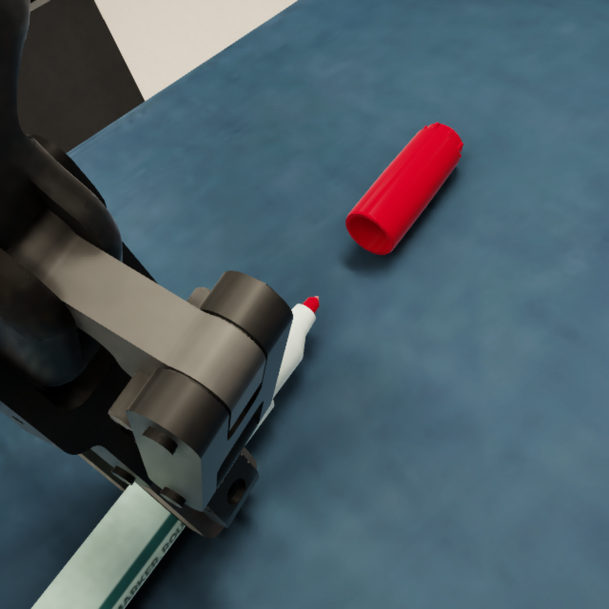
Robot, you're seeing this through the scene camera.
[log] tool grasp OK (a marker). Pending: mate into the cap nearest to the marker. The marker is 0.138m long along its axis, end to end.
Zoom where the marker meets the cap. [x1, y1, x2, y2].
[230, 170, 420, 360]
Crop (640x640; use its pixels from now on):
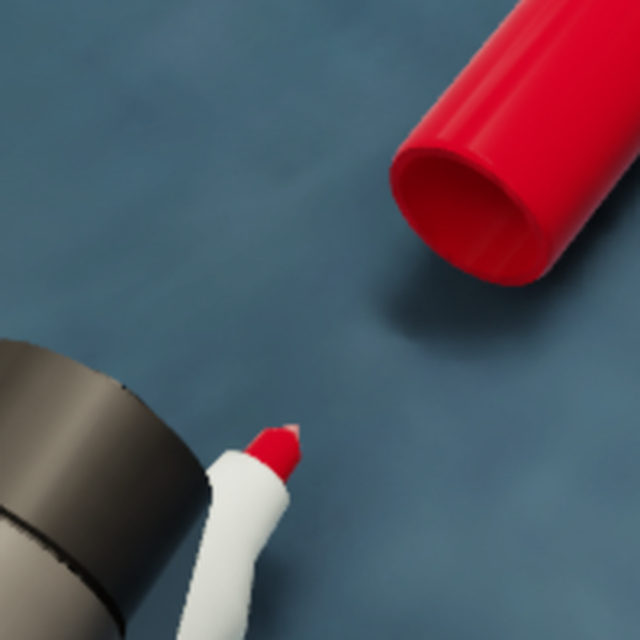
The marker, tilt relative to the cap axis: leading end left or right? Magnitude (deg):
1° left
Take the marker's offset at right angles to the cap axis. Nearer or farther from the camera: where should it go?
farther
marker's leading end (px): (296, 425)
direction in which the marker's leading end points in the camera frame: [0.55, -0.71, 0.45]
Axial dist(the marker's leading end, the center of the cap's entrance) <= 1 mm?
no
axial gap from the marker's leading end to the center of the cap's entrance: 2.73 cm
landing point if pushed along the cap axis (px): (472, 205)
